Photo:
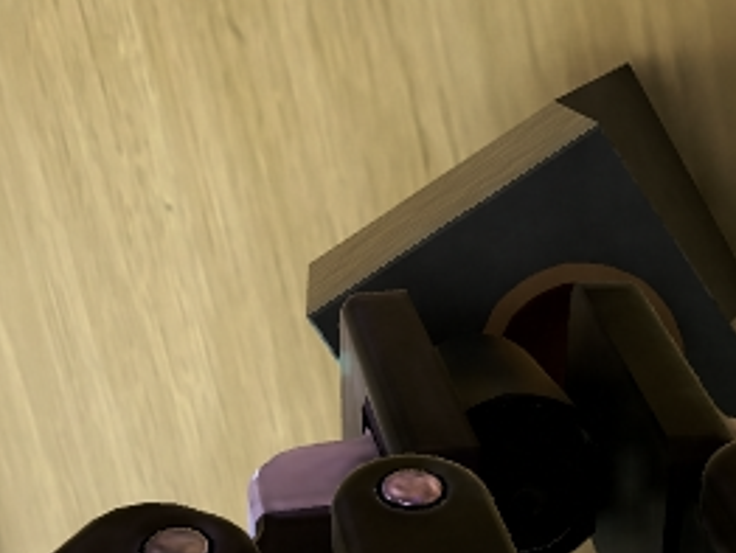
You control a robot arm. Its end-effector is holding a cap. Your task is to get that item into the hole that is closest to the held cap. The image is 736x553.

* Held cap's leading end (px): (473, 400)
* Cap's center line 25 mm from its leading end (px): (522, 494)
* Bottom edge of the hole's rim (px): (577, 444)
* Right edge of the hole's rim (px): (664, 364)
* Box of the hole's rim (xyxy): [496, 282, 664, 444]
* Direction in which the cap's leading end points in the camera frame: [-0.04, -0.28, 0.96]
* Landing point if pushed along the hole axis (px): (470, 392)
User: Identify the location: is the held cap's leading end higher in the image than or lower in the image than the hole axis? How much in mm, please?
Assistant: Lower, 3 mm
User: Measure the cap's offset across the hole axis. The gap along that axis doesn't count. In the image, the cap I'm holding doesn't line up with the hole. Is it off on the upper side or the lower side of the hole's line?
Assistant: lower
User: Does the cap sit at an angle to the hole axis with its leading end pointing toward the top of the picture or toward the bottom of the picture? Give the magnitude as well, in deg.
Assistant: Up, 6.7°
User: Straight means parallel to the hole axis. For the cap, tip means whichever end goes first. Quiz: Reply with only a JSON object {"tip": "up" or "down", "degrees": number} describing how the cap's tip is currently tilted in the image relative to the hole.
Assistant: {"tip": "up", "degrees": 6.7}
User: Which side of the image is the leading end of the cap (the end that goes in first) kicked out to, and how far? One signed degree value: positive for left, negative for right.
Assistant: 5.6°
